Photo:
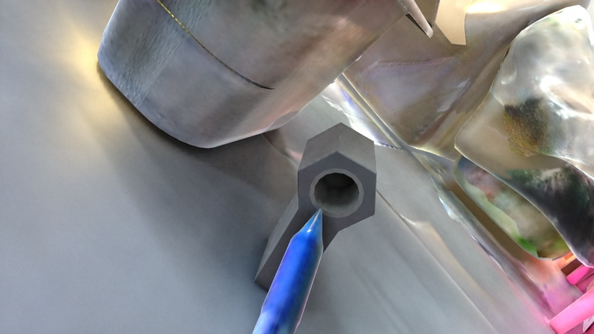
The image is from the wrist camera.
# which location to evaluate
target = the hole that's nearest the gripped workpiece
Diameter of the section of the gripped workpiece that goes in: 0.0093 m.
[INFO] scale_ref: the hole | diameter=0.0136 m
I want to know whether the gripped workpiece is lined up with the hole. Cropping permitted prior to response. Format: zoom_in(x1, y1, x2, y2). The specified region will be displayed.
zoom_in(200, 130, 360, 290)
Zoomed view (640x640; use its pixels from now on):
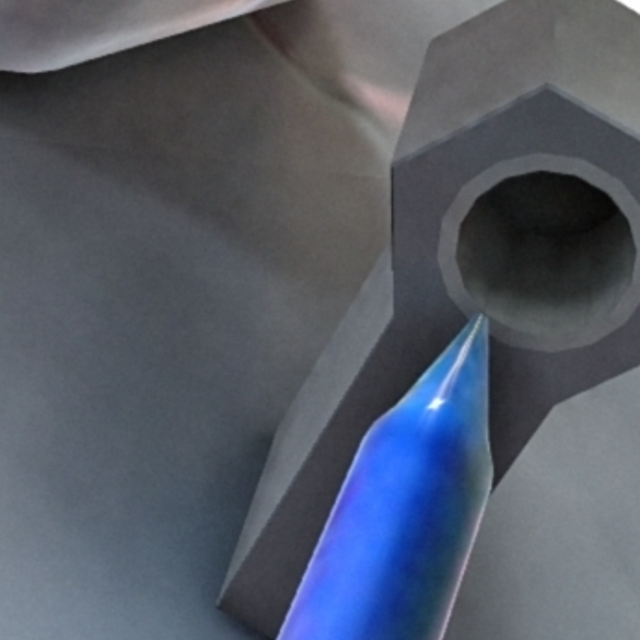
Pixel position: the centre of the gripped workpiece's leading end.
[480, 320]
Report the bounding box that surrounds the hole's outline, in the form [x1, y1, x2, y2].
[455, 170, 637, 336]
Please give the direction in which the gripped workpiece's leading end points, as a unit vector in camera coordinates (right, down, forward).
[0.24, -0.48, 0.84]
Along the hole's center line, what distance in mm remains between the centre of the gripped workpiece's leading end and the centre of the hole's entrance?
1.2 mm
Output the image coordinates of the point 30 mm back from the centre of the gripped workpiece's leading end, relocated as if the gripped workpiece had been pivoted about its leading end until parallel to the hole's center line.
[445, 529]
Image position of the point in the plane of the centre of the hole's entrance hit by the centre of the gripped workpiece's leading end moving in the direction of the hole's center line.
[481, 313]
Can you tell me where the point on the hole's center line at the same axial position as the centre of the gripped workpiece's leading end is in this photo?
[544, 261]
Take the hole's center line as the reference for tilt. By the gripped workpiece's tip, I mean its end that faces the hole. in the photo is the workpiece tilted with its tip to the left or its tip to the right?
right
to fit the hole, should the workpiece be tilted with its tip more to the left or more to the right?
left
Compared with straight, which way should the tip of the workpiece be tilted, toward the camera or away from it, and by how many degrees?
Away from the camera, 9°
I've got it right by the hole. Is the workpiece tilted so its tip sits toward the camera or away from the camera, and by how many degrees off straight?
Tip toward the camera, 9°
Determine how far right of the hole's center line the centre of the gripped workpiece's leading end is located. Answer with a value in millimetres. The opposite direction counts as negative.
-4.2
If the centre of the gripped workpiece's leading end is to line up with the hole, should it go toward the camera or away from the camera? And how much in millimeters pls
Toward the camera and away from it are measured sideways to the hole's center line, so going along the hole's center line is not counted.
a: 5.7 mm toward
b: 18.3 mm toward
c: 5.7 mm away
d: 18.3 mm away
a
